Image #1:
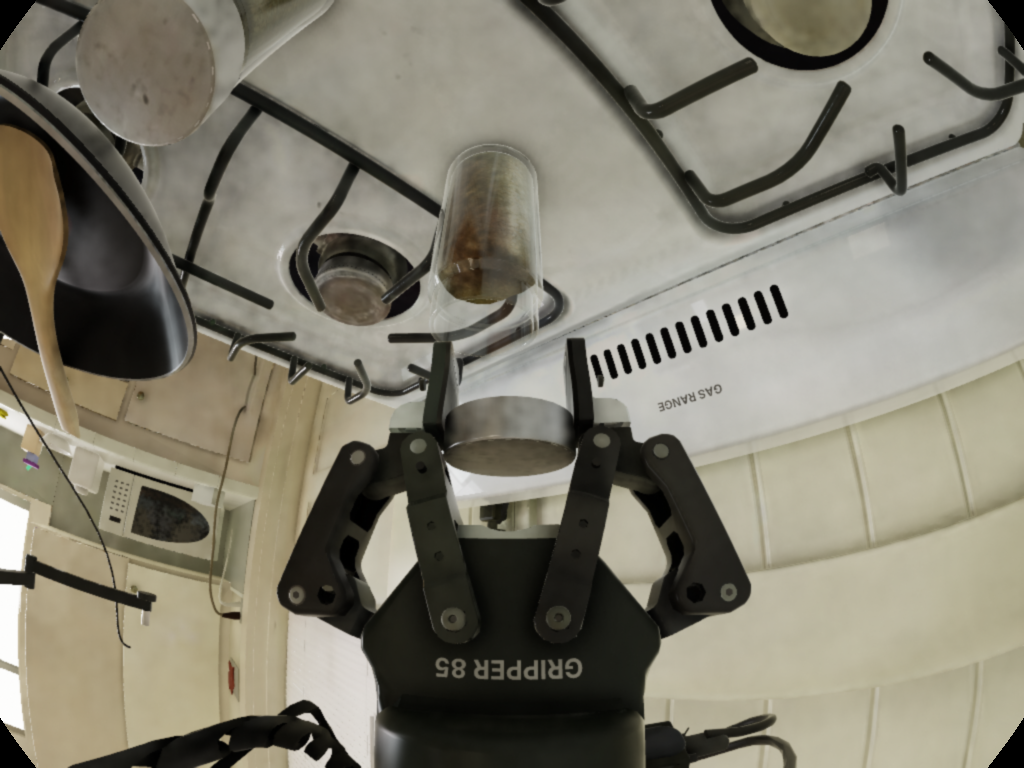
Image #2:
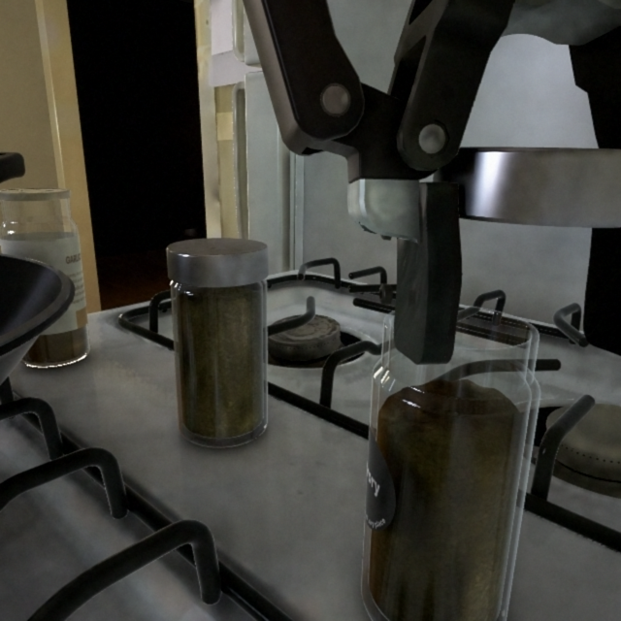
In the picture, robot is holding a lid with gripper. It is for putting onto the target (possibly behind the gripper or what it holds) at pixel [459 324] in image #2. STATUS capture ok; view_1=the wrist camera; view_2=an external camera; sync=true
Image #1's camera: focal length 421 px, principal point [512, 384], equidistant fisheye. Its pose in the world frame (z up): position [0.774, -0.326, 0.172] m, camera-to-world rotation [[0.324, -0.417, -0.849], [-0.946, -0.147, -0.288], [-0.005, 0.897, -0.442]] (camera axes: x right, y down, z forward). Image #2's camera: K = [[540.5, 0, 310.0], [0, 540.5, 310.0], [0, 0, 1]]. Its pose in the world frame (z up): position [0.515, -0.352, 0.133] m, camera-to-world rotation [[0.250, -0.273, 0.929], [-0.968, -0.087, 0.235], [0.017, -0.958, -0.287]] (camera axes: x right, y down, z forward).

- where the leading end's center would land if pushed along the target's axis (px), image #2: [516, 341]

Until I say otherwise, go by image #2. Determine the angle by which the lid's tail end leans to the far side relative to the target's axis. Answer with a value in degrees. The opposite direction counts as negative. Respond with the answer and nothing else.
+1

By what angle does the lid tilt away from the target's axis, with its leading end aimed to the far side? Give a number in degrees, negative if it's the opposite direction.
-1
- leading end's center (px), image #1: [509, 422]
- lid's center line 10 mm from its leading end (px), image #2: [539, 169]
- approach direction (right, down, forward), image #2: [-0.02, 0.96, 0.29]
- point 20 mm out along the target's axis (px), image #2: [466, 247]
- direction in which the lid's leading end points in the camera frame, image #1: [0.00, -0.89, 0.46]
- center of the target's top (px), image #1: [483, 330]
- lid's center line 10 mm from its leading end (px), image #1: [509, 449]
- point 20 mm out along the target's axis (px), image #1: [481, 380]
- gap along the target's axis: 29.5 mm

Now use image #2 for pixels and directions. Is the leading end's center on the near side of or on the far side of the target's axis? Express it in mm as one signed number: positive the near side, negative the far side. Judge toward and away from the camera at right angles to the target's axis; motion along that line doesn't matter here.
+8.5
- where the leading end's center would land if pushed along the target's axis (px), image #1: [510, 349]

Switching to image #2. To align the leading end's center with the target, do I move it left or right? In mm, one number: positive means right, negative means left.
-13.9
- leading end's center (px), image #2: [533, 215]

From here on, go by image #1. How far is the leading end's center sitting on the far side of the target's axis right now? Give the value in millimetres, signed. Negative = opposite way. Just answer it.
+12.9

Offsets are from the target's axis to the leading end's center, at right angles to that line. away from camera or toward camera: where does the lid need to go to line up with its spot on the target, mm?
toward camera, 12.9 mm

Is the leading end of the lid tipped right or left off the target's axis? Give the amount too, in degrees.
1° left
